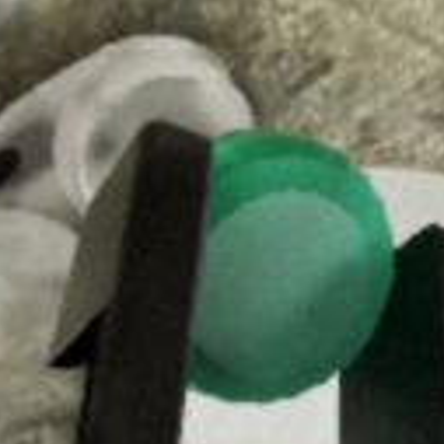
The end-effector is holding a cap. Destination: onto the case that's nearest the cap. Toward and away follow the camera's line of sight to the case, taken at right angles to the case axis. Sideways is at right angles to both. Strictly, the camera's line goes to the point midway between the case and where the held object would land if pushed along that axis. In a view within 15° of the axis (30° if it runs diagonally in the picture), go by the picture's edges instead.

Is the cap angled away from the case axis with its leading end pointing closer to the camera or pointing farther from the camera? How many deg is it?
Farther, 14°

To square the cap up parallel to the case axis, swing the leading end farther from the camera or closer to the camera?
Closer

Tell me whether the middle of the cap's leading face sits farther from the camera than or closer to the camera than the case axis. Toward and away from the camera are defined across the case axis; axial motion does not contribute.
Farther
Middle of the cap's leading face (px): [253, 255]
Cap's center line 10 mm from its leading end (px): [281, 285]
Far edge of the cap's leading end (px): [329, 340]
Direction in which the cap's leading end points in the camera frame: [-0.40, -0.16, 0.90]
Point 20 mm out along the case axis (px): [227, 225]
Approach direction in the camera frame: [-0.51, -0.35, 0.79]
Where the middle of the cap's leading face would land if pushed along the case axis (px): [179, 171]
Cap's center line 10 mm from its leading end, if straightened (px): [292, 299]
